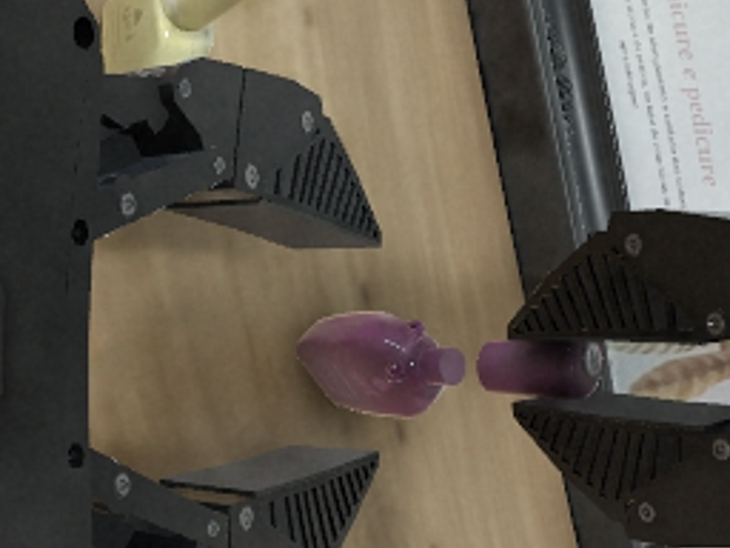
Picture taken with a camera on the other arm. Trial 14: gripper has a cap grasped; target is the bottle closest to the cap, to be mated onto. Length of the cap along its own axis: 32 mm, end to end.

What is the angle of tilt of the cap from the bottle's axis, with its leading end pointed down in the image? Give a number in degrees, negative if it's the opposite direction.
-0.4
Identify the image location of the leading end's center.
(491,366)
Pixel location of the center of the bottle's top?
(453,366)
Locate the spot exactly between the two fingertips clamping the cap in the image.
(550,366)
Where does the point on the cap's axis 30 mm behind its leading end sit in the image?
(581,367)
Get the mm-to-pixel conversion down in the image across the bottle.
3.3
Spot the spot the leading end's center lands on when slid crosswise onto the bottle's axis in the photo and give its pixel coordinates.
(491,366)
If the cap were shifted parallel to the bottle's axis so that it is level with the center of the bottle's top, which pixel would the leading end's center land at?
(453,366)
